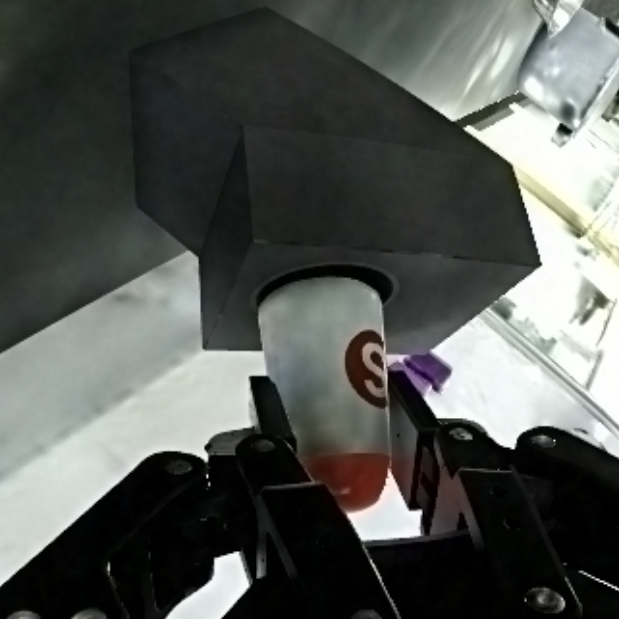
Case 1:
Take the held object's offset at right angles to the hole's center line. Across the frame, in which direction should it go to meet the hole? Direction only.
right

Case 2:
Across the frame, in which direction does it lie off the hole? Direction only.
left
